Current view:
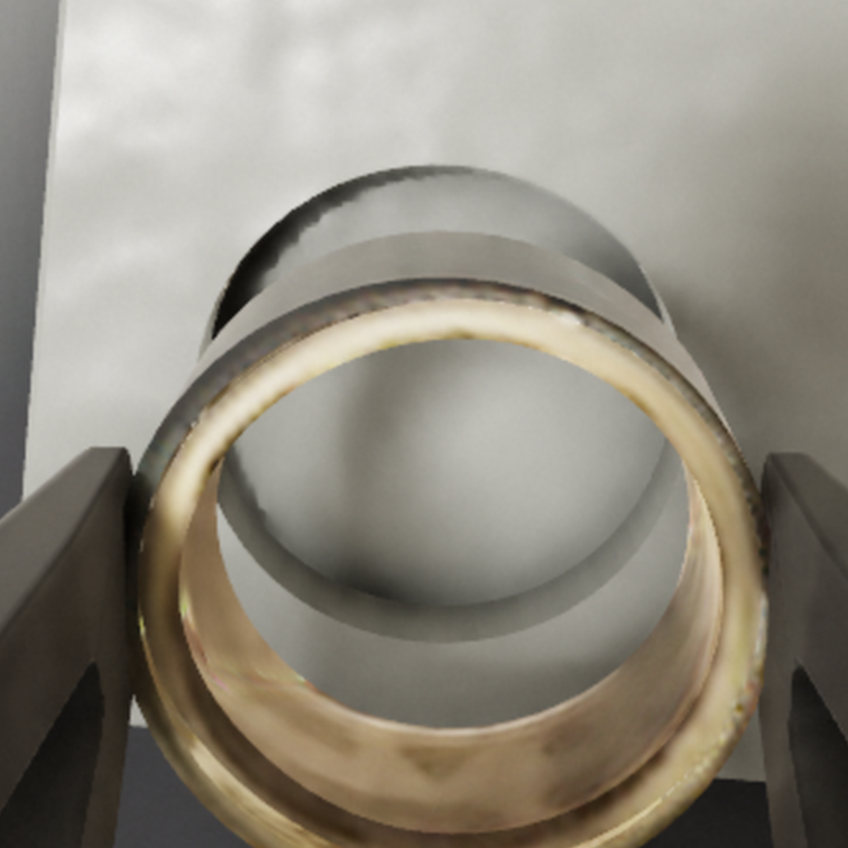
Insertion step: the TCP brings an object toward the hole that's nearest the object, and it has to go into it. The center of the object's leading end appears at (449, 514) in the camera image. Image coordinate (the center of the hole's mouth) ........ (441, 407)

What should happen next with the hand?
Tilt the object's rear end 3° up in the image, pivoting on its leading end. Shift the object 0.7 mm up in the image. Then guide it straight in.
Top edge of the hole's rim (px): (441, 160)
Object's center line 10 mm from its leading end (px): (449, 563)
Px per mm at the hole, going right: 10.4
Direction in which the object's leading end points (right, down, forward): [-0.01, -0.16, 0.99]
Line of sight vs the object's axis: 20°
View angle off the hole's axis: 14°

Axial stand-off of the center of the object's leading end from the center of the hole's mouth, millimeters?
Can't tell exactly from nearly end-on: roughly 26 to 43 mm. A look from the side would settle it.
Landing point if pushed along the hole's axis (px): (445, 414)
